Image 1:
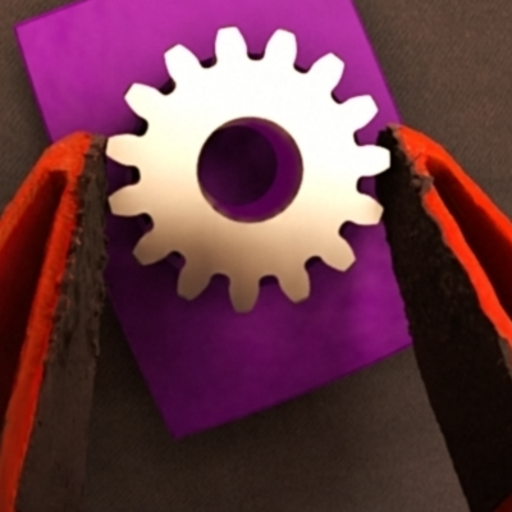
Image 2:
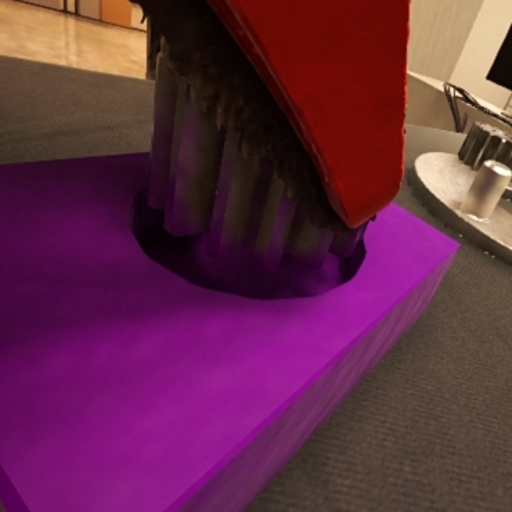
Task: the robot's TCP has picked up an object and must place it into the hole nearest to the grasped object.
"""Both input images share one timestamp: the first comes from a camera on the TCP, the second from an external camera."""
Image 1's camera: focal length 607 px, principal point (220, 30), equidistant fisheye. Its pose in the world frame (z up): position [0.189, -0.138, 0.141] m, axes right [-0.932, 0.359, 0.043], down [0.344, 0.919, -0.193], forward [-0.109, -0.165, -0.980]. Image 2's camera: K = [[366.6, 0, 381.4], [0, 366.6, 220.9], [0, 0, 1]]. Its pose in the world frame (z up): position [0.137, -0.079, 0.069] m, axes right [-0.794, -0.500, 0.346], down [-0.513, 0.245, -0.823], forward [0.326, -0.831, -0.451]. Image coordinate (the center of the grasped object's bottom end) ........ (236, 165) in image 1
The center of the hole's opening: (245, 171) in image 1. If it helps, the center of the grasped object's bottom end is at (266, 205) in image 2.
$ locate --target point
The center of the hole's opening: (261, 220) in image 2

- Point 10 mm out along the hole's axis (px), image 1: (250, 173)
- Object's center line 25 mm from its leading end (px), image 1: (250, 169)
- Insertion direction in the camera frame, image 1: [-0.04, 0.19, 0.98]
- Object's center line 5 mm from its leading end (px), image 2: (271, 185)
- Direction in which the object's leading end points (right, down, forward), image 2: [-0.35, 0.82, 0.45]
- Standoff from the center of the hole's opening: 2.5 mm
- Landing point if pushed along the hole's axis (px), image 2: (264, 215)
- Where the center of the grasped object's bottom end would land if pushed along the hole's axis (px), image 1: (236, 165)

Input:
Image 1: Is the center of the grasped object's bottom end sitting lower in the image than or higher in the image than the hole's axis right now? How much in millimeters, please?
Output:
Higher, 1.2 mm

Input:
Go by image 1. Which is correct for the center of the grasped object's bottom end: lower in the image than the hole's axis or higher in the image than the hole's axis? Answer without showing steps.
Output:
Higher

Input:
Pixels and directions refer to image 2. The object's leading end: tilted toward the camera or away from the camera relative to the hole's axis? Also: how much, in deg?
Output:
Away, 0.2°
